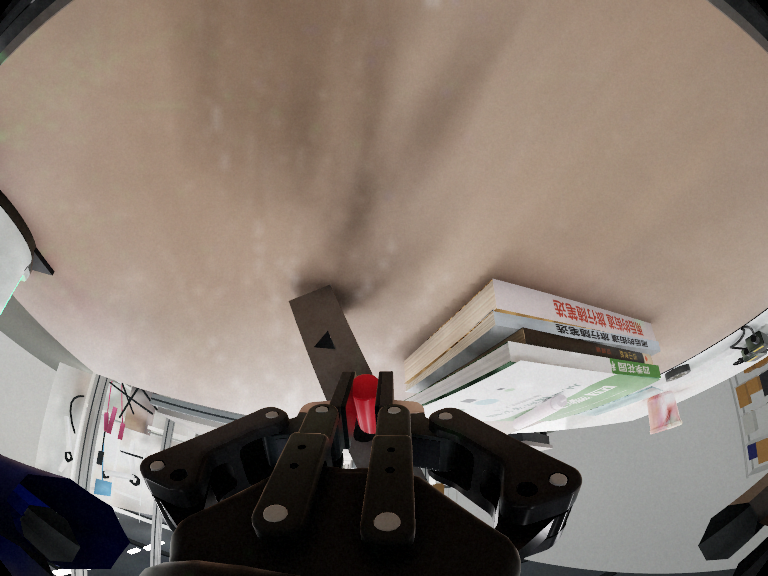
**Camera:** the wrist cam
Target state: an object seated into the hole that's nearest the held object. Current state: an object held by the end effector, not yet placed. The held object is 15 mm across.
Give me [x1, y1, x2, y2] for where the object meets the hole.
[320, 360, 420, 460]
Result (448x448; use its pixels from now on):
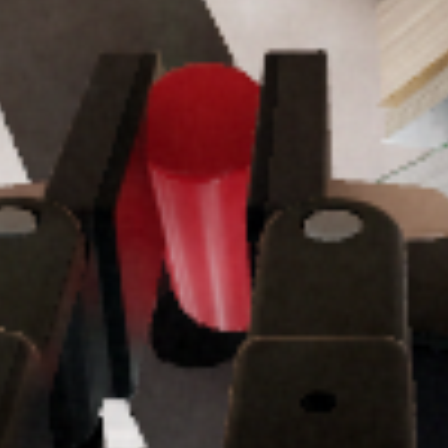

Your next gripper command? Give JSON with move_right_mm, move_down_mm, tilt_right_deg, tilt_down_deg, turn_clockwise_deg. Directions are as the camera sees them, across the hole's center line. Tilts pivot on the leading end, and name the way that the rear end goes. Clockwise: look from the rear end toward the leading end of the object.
{"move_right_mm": -5.1, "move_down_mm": 2.2, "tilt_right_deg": 2, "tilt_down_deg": 16, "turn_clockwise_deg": 0}
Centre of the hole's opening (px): (196, 303)
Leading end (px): (234, 282)
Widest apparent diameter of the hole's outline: 137 px
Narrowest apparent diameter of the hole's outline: 127 px
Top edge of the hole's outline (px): (197, 238)
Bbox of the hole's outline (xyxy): [129, 240, 264, 368]
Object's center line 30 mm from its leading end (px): (212, 164)
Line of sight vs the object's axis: 26°

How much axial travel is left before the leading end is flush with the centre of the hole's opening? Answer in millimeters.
Unclear from nearly end-on: probably 0 to 14 mm. A side view would help.
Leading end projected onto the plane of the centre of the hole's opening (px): (236, 287)
